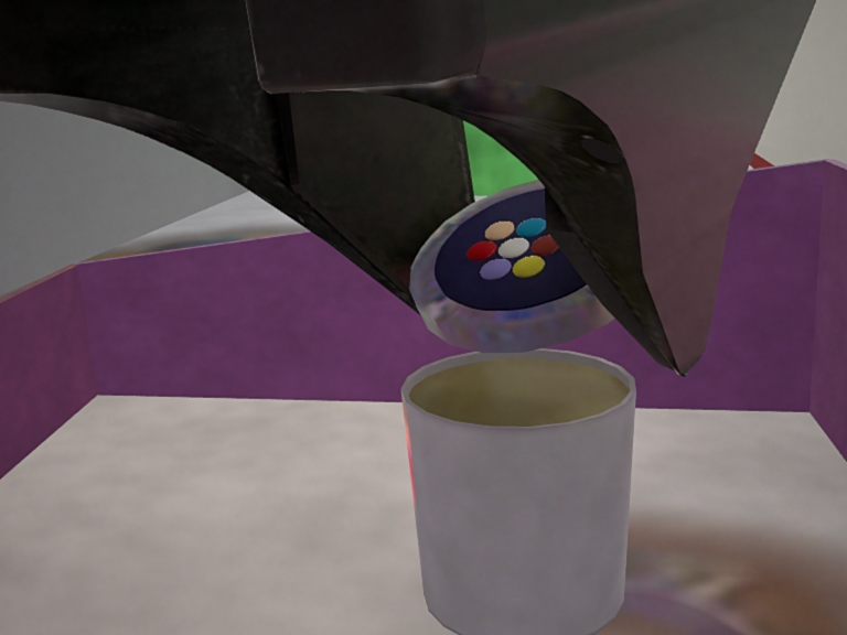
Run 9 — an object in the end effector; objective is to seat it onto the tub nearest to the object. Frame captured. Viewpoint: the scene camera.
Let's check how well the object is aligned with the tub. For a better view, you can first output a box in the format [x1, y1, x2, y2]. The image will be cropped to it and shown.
[370, 170, 740, 540]
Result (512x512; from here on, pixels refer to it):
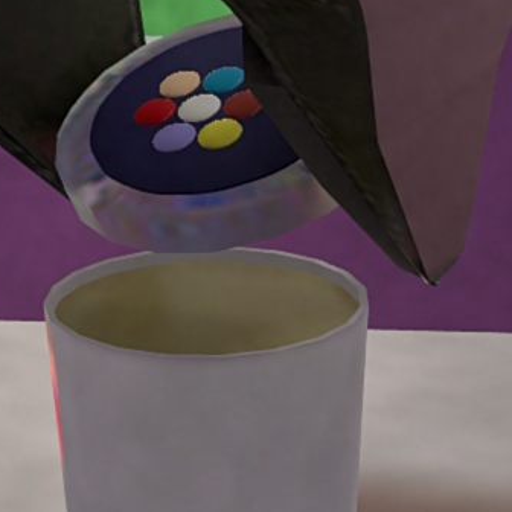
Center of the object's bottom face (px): [231, 135]
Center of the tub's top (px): [204, 295]
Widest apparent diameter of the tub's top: 209 px
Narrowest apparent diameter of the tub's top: 71 px
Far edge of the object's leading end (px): [212, 47]
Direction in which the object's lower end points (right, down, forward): [0.32, 0.75, 0.57]
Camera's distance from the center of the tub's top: 18.1 cm
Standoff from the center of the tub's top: 21 mm
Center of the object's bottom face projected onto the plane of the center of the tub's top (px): [233, 277]

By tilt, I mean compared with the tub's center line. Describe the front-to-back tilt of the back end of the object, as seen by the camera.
Leaning toward the camera

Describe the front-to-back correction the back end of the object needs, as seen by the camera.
Leaning away from the camera

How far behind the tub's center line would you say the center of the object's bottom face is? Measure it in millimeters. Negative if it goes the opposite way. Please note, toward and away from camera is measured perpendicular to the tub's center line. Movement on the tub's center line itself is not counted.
7

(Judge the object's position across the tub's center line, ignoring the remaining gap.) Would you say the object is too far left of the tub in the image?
No
